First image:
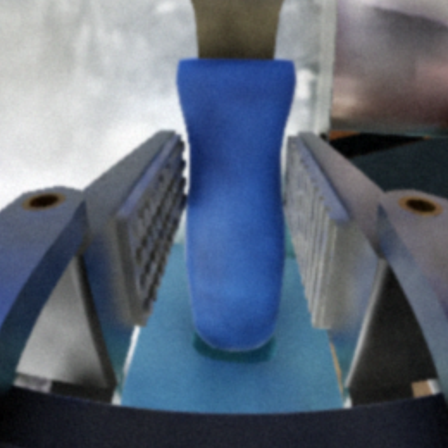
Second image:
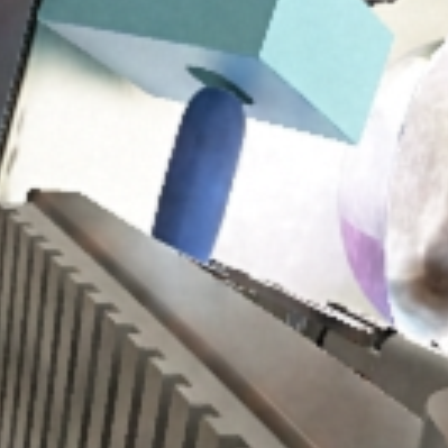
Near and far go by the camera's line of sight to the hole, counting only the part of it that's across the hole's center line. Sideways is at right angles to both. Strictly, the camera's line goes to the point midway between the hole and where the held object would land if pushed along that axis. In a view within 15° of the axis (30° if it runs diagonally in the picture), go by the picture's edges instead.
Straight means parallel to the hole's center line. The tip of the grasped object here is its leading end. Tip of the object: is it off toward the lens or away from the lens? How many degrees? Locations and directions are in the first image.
Away from the lens, 2°
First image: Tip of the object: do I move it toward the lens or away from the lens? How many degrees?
Toward the lens, 2°
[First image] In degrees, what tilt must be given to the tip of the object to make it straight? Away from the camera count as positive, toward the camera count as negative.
-2°
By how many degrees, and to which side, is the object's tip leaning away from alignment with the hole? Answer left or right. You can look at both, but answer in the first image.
8 degrees, right
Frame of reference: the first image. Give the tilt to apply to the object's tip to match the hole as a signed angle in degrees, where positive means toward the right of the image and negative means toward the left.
-8°
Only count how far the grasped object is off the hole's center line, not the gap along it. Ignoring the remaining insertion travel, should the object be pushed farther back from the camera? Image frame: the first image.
Yes.
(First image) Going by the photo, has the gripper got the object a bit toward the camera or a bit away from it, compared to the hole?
A bit toward the camera, 1.8 mm.
